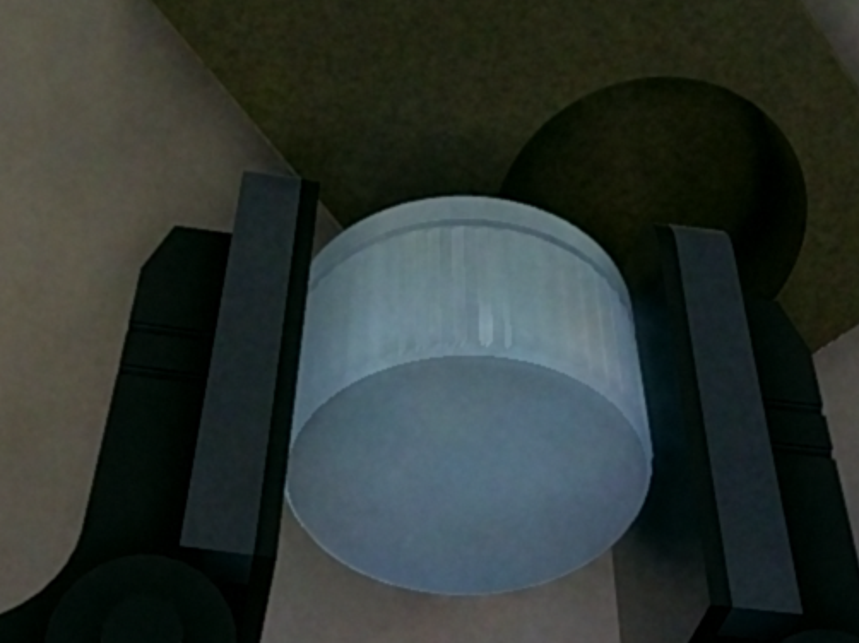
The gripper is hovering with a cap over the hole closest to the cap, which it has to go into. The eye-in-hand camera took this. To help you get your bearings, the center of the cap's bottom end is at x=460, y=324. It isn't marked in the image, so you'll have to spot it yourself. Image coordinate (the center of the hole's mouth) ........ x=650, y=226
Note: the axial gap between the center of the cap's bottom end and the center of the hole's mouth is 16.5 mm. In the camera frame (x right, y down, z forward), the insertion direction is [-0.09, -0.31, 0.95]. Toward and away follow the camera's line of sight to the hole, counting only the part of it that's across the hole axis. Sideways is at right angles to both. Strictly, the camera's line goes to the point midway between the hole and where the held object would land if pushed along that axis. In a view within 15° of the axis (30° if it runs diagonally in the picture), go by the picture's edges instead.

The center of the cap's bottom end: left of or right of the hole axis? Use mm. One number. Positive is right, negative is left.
-20.3
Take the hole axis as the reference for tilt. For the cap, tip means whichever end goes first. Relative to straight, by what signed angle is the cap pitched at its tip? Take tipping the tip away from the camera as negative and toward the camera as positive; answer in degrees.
+12°
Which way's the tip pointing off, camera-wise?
Toward the camera.
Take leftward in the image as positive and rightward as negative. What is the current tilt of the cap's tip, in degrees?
-11°
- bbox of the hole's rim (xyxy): [492, 77, 807, 366]
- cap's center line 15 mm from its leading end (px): x=465, y=457
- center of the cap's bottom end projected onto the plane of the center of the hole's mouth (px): x=439, y=240
